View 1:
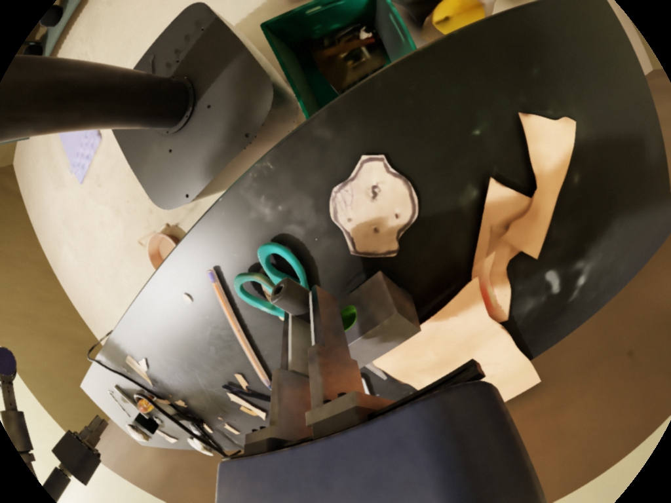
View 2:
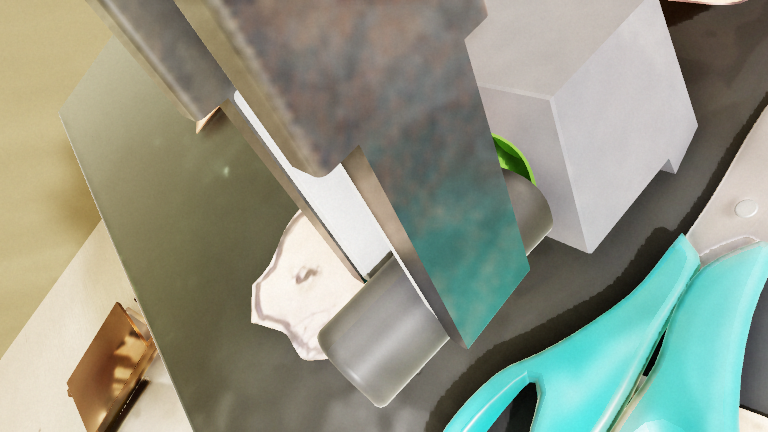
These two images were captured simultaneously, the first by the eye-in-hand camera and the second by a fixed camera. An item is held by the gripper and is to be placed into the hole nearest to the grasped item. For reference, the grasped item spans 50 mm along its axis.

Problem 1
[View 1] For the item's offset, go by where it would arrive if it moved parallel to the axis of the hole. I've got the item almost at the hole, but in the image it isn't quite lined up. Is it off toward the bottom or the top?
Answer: bottom
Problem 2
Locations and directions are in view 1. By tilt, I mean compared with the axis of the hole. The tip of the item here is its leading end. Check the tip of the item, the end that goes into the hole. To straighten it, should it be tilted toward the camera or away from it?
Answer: Toward the camera
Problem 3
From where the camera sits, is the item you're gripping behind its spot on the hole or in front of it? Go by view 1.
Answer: Behind
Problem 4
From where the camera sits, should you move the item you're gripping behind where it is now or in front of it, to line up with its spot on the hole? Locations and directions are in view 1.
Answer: In front
